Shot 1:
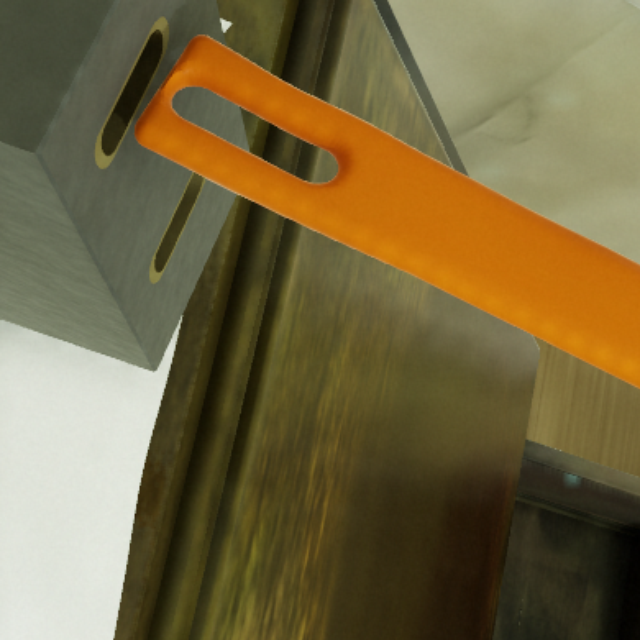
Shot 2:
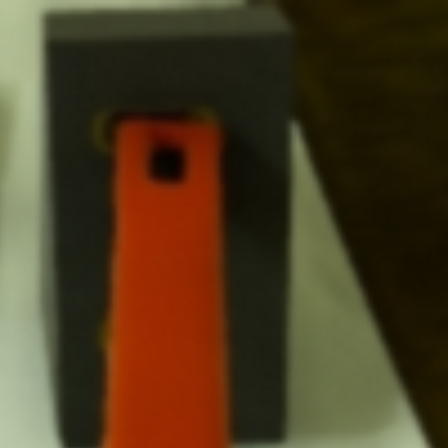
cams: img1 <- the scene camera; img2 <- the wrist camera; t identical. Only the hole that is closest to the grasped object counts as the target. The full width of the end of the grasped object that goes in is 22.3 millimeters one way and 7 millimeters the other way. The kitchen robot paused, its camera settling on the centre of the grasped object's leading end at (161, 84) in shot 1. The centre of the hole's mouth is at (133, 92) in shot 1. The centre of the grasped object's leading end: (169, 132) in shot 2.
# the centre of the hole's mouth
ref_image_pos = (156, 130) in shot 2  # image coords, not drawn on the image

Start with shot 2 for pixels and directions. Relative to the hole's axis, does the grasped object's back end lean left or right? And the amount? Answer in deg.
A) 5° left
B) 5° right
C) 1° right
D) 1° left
A
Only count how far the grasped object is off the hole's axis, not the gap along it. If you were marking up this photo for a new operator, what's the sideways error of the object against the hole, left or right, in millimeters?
Right, 2.7 mm
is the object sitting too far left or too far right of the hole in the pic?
too far right
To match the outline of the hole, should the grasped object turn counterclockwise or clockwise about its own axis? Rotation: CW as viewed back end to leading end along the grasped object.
Counterclockwise
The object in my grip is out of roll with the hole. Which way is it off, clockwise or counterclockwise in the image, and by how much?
Clockwise, by 3°.
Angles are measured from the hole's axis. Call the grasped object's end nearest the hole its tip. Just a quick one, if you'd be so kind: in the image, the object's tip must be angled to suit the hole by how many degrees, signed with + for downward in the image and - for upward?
+10°
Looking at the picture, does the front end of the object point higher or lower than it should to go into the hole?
higher
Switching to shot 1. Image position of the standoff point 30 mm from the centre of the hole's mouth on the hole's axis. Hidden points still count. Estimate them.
(308, 152)
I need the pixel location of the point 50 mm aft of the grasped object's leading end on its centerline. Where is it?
(438, 227)
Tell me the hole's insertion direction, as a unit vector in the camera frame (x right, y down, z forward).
[-0.95, -0.32, 0.01]
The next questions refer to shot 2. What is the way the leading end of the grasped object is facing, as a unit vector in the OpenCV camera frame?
[0.03, -0.63, 0.77]
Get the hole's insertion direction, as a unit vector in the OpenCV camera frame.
[-0.05, -0.49, 0.87]
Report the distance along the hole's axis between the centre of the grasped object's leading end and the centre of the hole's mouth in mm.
3.8 mm
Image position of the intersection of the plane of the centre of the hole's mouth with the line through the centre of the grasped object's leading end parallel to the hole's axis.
(168, 128)
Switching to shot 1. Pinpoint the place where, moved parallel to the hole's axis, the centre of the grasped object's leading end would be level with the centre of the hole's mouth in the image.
(139, 77)
